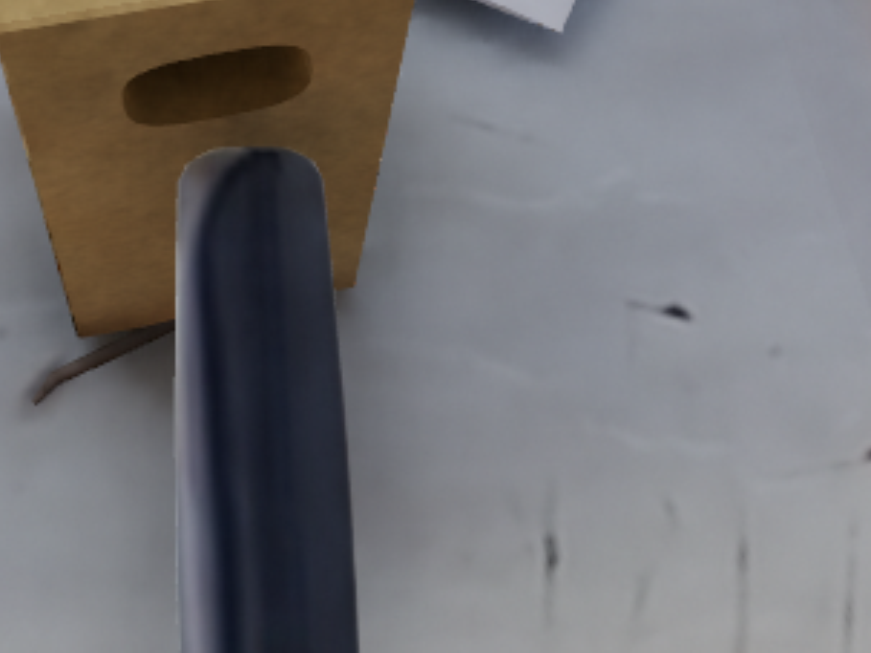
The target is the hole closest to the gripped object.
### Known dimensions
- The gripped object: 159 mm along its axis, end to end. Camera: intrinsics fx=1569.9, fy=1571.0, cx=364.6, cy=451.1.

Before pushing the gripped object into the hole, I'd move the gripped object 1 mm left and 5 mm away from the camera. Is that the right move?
Not yet. That move goes the wrong way. Tilt the gripped object's tail end 10° right, pivoting on its leading end. Shift the gripped object 1 mm left and 5 mm towards the camera. Then slide it straight in.
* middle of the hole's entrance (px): [218, 86]
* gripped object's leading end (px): [249, 152]
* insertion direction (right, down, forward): [-0.23, -0.94, 0.24]
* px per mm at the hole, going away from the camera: 5.8
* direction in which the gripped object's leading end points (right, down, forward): [-0.05, -0.97, 0.24]
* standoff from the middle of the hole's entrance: 4 mm
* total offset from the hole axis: 5 mm
